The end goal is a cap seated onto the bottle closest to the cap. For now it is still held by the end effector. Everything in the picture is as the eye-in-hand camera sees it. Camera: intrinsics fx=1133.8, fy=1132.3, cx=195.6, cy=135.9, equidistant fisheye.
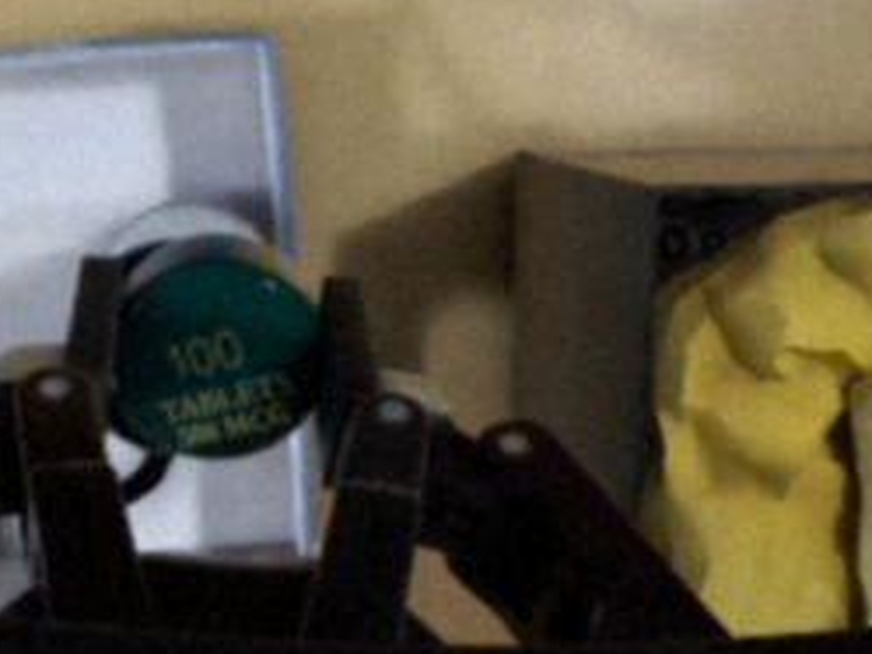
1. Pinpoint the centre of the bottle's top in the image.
(174, 381)

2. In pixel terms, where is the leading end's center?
(216, 328)

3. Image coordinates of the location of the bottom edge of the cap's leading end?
(216, 419)

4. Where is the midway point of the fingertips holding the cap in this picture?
(217, 305)

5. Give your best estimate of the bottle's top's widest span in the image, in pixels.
154 px

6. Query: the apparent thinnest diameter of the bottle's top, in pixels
146 px

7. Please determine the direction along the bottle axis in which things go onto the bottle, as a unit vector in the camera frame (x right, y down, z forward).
[0.02, -0.06, 1.00]

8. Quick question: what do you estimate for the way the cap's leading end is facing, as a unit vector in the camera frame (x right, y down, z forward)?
[0.01, -0.23, 0.97]

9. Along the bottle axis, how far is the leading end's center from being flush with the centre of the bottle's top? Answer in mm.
Can't tell exactly from this far: about 2 to 26 mm. A closer look would settle it.

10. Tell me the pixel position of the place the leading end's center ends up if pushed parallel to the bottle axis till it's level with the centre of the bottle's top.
(216, 318)

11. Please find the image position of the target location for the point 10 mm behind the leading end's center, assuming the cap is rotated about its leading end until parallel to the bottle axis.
(216, 341)

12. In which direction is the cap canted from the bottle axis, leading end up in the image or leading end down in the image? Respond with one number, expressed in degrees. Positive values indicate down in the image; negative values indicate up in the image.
-10

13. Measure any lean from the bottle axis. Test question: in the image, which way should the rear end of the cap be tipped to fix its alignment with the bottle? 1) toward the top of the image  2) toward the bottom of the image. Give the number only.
1

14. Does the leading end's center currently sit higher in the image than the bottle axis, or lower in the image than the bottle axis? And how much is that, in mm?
Higher, 13 mm

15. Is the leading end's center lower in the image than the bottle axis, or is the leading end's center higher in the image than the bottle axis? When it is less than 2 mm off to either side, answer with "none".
Higher

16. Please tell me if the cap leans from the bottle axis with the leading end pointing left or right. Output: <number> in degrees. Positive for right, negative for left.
-1
